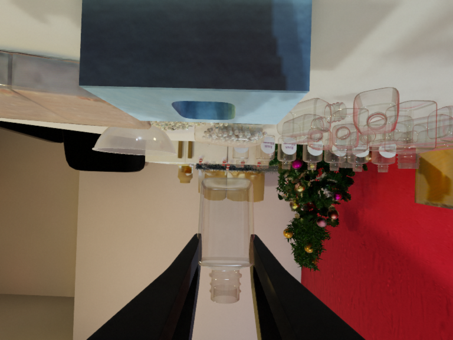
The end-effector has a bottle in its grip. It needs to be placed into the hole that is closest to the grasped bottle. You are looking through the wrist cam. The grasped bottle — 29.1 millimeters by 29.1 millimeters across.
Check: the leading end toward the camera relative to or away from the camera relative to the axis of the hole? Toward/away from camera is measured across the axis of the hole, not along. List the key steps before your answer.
Leading end at [226, 182], hole at [205, 111]
Gap along the axis ≈ 37.6 mm
Pushed straight in, it lands at [228, 118]
Its miss has a component of 6.0 px away from the camera
Scale that way ≈ 0.5 px/mm
Offset = 6.0 / 0.5 = 12.0 mm
Final answer: Away

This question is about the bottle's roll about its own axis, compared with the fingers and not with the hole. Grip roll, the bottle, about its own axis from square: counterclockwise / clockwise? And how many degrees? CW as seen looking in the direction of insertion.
1° counterclockwise

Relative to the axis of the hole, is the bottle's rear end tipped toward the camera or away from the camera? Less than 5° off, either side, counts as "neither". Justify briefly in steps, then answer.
If it were straight, the bottle would be seen about 93° from end-on
It's seen about 75° from end-on
Its rear end leans 93 - 75 = 18° toward the camera, so its leading end points away from the camera
Final answer: Toward
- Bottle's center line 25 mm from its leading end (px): [226, 227]
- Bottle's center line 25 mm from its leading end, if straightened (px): [225, 225]
